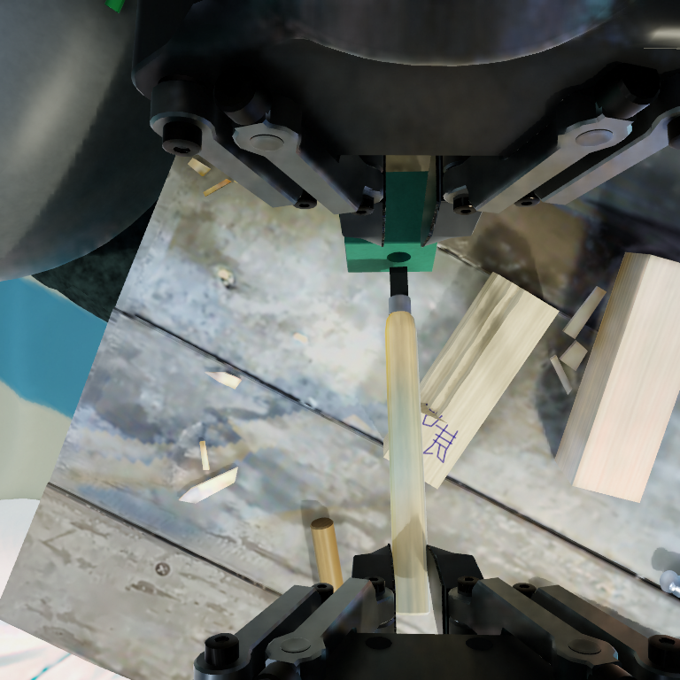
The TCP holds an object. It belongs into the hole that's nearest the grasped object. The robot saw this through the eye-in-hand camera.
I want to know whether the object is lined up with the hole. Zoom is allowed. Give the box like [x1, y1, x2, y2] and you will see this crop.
[340, 220, 450, 330]
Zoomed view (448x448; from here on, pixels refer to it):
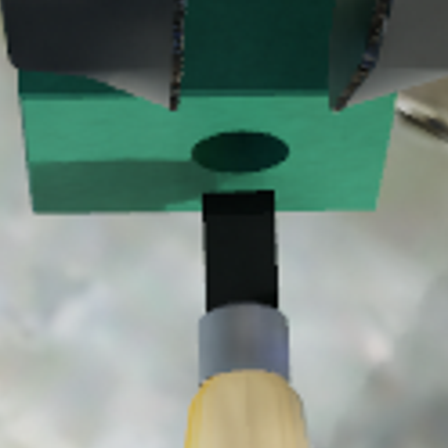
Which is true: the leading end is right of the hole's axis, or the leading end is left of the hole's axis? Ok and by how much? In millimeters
0.3 mm left
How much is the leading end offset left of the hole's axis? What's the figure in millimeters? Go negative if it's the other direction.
0.3
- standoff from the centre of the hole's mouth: 1.7 mm
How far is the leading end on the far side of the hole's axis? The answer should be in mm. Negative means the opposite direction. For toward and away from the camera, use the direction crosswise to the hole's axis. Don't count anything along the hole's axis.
4.7
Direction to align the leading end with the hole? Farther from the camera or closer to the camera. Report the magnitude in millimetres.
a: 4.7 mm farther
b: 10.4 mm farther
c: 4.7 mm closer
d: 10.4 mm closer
c
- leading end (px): [238, 189]
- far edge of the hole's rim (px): [240, 173]
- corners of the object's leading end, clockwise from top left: [201, 190], [274, 186], [274, 189], [201, 192]
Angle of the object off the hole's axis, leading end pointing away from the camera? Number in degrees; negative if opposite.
-1
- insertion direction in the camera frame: [0.01, -0.95, 0.32]
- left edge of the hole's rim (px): [190, 153]
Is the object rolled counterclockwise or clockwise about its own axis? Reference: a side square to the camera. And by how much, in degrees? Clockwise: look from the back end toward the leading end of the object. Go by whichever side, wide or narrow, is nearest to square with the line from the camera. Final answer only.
0°
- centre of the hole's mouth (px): [240, 152]
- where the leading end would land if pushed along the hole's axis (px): [237, 173]
